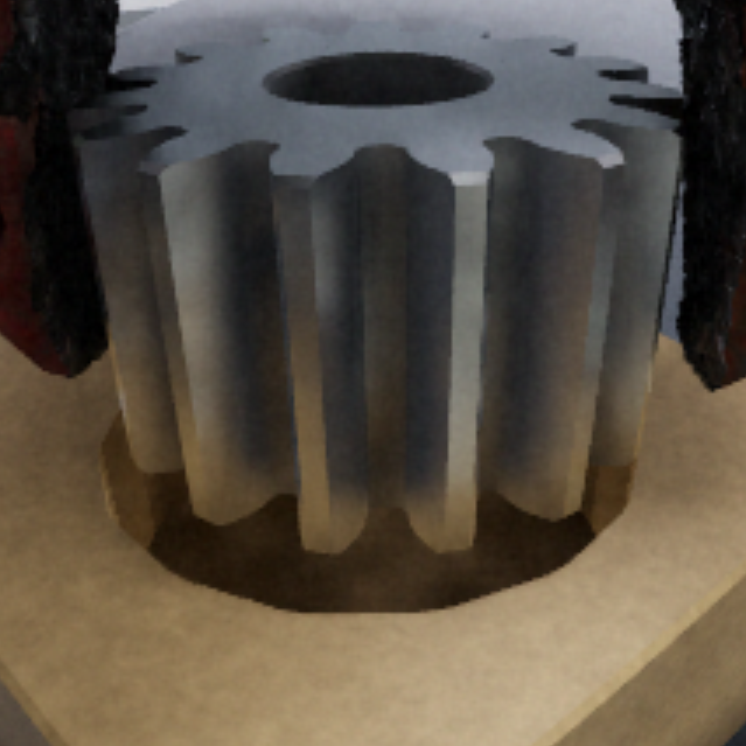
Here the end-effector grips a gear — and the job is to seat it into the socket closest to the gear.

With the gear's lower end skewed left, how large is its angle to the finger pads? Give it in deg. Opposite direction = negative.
+1

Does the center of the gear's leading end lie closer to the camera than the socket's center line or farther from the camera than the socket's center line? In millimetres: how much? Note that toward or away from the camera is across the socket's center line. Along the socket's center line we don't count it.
Farther, 2.9 mm

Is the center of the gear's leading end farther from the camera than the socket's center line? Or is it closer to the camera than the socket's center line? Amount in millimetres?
Farther, 2.9 mm

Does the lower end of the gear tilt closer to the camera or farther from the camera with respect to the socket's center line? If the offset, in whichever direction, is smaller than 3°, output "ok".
ok

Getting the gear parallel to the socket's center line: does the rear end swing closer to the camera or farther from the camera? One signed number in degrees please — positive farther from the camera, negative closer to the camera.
+1

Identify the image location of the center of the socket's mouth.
[367, 425]

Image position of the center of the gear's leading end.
[384, 383]

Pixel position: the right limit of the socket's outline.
[633, 422]

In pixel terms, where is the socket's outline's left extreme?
[103, 436]

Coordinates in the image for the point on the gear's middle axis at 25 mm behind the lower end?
[377, 80]

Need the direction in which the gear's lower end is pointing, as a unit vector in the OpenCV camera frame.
[0.04, 0.72, 0.70]

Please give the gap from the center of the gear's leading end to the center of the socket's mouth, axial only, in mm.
2.1 mm

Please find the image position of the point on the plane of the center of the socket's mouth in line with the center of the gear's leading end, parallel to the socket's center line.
[384, 405]

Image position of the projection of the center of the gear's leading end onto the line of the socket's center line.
[367, 403]

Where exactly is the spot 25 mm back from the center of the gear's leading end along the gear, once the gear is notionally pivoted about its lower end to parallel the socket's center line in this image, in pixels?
[375, 78]
